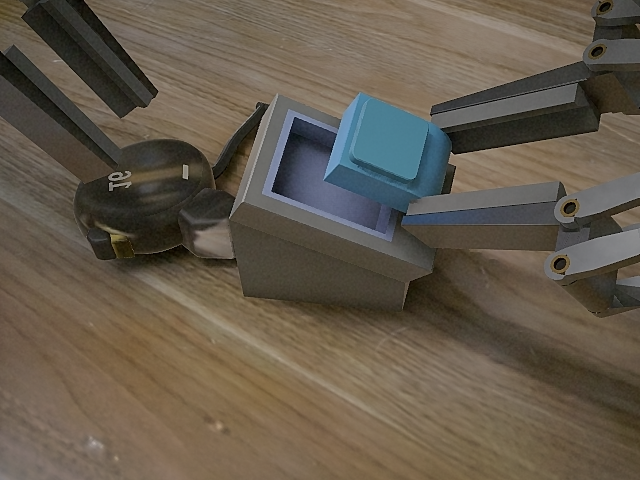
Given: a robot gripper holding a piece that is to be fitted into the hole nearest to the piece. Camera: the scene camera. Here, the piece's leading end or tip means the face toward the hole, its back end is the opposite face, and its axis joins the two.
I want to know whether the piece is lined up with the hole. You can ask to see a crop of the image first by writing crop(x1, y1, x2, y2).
crop(190, 0, 520, 330)
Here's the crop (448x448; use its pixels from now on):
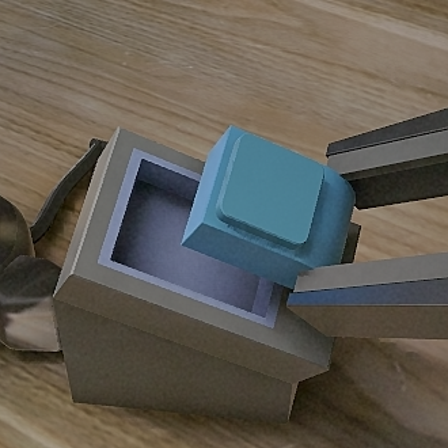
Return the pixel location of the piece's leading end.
(267, 227)
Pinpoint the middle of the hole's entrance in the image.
(203, 238)
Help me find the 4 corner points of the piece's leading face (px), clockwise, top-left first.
(208, 152), (348, 211), (326, 302), (180, 245)
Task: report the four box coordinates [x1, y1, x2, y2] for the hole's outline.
[109, 158, 290, 318]
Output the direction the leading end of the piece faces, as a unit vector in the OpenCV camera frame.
[-0.29, 0.24, 0.92]
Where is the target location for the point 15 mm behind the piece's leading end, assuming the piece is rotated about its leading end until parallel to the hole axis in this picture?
(288, 211)
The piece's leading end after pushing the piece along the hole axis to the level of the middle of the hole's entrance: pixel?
(259, 233)
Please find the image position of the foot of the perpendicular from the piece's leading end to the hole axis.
(210, 232)
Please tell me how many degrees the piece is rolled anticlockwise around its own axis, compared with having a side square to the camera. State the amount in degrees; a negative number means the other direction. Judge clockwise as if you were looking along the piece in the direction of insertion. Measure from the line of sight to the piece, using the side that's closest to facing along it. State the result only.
30
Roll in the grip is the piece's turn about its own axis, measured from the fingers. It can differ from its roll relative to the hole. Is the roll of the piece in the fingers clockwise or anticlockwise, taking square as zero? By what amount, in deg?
0°
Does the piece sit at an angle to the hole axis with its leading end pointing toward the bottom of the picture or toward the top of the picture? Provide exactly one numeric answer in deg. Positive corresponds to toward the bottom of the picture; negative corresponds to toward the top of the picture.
1
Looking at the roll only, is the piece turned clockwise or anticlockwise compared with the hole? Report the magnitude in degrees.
clockwise, 1°
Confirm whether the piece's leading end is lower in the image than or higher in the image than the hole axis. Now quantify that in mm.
higher, 3.4 mm
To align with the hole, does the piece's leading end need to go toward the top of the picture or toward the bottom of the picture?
down
